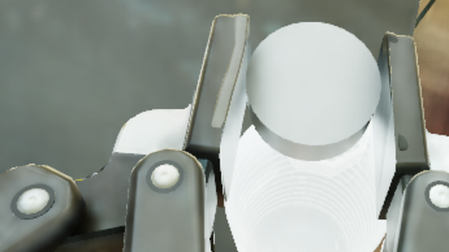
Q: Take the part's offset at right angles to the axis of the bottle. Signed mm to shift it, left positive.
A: -4.4 mm

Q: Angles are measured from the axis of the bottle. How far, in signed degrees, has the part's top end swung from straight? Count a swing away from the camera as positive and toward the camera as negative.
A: -3°

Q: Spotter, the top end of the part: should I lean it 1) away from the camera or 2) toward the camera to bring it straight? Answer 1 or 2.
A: 1
